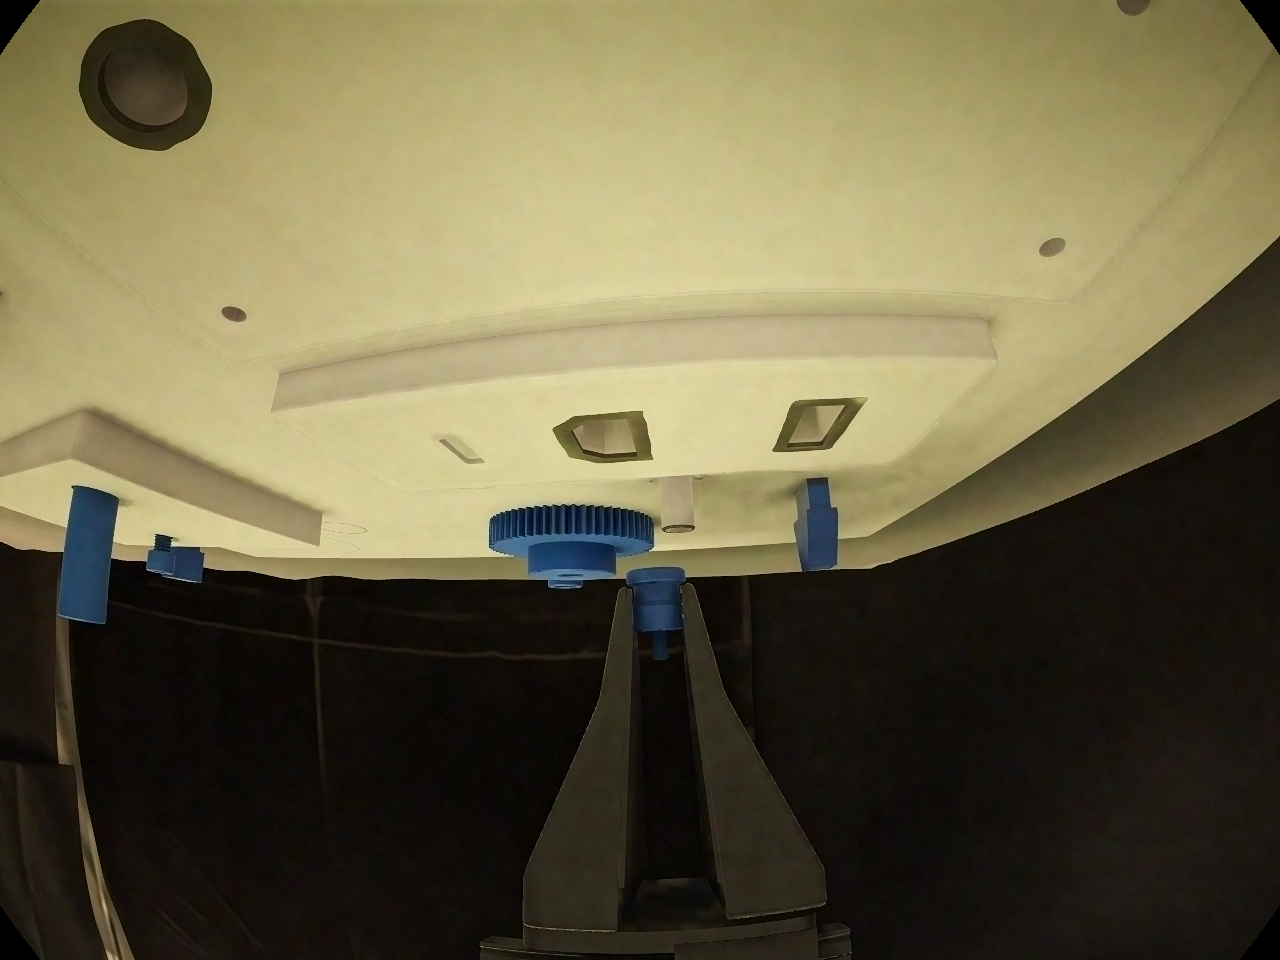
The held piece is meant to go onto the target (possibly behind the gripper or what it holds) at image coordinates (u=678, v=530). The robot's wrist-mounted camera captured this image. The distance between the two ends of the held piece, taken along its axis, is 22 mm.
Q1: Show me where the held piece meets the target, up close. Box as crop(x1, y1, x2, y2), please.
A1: crop(550, 490, 750, 690)
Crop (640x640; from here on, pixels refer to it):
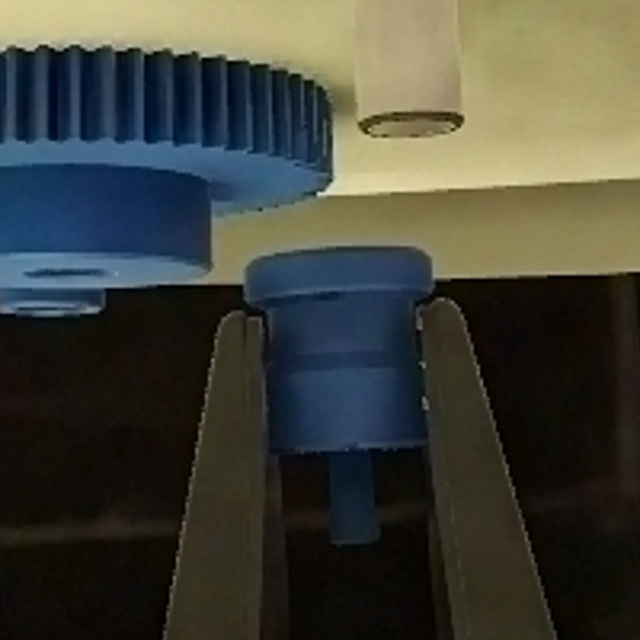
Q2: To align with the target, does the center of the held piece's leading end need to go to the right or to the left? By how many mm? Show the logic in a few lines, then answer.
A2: Leading end at [337, 257], target at [411, 128]
Gap along the axis ≈ 9.7 mm
Pushed straight on, it lands at [332, 136]
Its miss has a component of 79.3 px to the left
Scale that way ≈ 12.65 px/mm
Offset = 79.3 / 12.65 = 6.3 mm
Final answer: 6.3 mm right
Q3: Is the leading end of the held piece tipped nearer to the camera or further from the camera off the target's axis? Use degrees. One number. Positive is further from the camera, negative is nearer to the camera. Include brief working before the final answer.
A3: If it were straight, the held piece would be seen about 83° from end-on
It's seen about 83° from end-on
Its tail end leans 83 - 83 = 0°
Final answer: 0
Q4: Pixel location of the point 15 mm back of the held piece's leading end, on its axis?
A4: [348, 447]
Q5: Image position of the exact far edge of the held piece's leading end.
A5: [340, 269]
